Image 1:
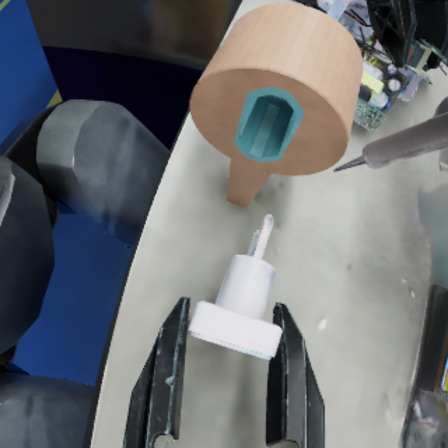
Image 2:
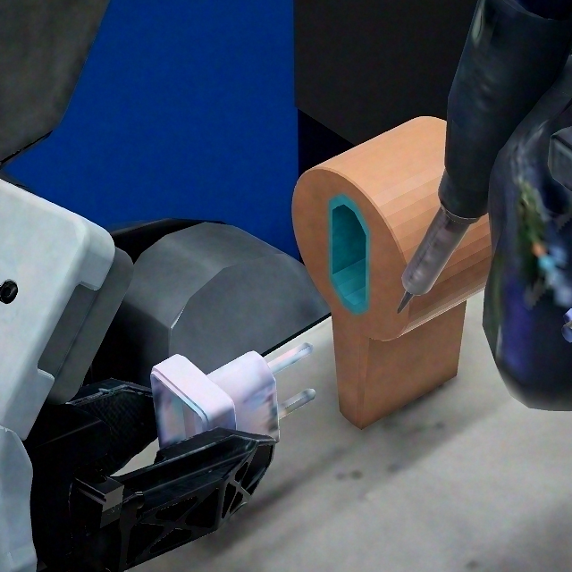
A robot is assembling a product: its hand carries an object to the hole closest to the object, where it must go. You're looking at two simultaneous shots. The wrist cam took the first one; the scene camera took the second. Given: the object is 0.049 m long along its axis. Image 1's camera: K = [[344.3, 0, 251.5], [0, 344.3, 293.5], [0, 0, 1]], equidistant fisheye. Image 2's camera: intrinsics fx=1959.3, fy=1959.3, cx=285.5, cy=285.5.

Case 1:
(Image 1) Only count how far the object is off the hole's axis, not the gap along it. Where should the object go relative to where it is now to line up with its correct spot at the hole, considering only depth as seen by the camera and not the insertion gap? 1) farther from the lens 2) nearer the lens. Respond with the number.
2
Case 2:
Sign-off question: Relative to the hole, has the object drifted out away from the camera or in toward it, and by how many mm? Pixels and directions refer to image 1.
Out away from the camera, 24 mm
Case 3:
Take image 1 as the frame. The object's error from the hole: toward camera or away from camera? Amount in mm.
Away from camera, 24 mm.
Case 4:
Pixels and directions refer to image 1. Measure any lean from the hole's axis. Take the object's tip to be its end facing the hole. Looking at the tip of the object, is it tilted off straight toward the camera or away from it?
Toward
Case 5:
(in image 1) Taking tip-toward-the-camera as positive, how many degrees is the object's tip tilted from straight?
2 degrees
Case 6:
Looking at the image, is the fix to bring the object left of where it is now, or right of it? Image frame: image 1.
The fix is to bring it left.
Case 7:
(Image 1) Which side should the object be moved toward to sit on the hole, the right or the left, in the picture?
left
